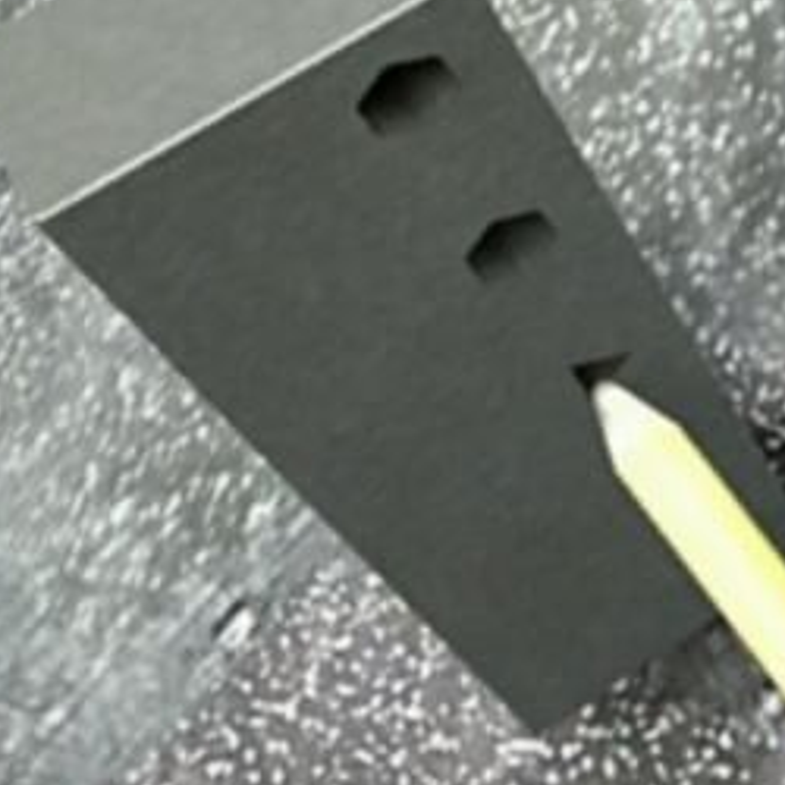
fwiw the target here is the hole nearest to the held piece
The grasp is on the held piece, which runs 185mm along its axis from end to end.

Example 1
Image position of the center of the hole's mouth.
(511,247)
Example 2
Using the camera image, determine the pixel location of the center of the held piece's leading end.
(600,387)
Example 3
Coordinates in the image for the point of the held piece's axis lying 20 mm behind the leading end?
(699,516)
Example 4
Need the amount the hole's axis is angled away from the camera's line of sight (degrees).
50
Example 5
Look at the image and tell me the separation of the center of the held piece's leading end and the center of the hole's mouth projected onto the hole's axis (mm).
20.4
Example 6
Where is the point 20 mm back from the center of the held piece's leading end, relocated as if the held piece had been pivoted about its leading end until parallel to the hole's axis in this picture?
(689,524)
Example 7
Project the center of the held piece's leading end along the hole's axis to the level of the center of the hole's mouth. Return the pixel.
(517,258)
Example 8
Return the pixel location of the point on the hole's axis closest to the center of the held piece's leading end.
(595,376)
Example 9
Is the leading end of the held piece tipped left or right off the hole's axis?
Left
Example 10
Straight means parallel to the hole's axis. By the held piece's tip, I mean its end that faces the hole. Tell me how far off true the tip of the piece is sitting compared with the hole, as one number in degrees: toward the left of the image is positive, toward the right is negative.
3°
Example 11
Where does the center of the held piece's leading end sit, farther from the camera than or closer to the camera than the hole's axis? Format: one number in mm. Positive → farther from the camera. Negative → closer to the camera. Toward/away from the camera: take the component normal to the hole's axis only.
2.1
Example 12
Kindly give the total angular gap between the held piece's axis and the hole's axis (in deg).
4
